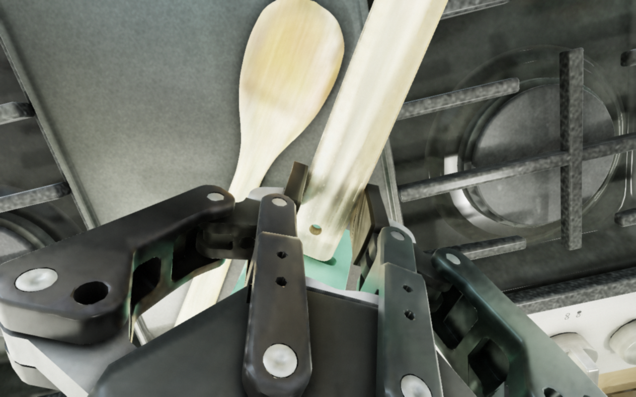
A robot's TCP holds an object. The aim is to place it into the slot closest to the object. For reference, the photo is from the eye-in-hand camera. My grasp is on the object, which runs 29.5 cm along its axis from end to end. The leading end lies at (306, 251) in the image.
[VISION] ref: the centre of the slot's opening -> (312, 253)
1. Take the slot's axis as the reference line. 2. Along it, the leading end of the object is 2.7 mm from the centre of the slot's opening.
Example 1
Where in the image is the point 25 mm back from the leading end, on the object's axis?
(320, 216)
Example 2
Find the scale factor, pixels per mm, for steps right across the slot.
1.8
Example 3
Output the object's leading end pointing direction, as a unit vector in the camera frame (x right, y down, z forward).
[-0.30, 0.77, 0.56]
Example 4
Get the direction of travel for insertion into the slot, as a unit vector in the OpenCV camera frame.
[-0.30, 0.76, 0.58]
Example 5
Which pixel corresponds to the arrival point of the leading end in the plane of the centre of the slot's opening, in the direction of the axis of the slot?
(305, 254)
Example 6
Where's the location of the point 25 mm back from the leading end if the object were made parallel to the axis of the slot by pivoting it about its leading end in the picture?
(321, 217)
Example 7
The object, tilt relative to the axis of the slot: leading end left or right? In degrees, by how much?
1° right
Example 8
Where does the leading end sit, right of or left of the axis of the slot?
left
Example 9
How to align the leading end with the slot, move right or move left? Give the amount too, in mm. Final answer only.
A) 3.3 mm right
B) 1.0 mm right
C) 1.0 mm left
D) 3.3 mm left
A
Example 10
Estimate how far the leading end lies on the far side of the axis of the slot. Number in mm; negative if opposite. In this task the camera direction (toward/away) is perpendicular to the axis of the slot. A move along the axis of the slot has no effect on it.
-3.4
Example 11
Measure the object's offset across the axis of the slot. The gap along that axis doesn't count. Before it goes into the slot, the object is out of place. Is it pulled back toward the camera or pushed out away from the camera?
Pulled back
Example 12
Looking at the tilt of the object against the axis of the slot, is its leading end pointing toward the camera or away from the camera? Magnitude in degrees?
1° toward
